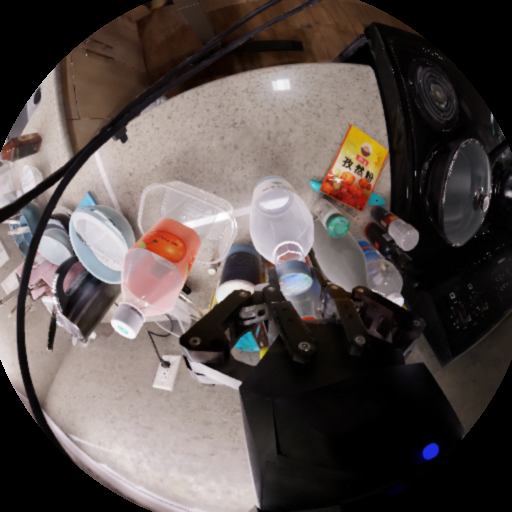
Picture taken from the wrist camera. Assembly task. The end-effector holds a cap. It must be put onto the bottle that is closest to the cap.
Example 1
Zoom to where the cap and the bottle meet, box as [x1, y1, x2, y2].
[230, 230, 330, 330]
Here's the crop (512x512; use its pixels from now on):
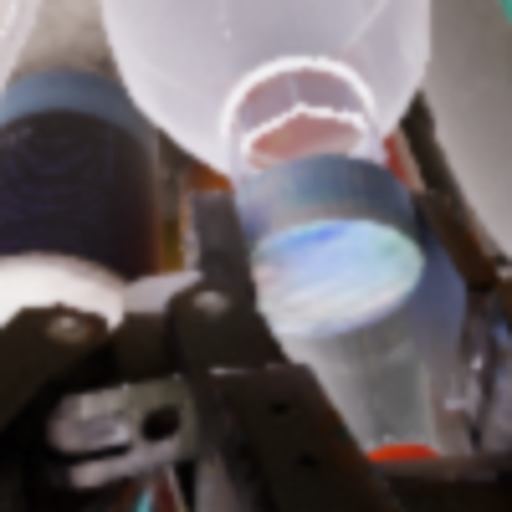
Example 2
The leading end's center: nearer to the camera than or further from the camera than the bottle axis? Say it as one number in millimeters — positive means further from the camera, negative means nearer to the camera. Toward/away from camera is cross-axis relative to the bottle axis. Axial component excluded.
5.8
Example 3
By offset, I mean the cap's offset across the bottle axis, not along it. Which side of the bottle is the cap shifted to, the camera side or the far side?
The far side, 5.8 mm.
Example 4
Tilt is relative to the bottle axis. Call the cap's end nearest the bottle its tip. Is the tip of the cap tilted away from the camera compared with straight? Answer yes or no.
no
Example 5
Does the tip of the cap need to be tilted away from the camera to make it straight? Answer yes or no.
yes
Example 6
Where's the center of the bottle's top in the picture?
(309, 171)
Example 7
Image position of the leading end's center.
(317, 218)
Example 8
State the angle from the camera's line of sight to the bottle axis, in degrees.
36
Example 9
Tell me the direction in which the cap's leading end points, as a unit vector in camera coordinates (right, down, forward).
[0.00, -0.71, 0.71]
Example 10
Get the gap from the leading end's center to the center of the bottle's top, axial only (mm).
6.0
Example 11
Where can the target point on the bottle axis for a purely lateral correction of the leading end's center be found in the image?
(314, 191)
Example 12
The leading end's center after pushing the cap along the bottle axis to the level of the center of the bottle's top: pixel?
(313, 198)
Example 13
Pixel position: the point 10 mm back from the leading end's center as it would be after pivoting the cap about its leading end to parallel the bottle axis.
(325, 255)
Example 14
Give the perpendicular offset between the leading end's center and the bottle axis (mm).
5.8
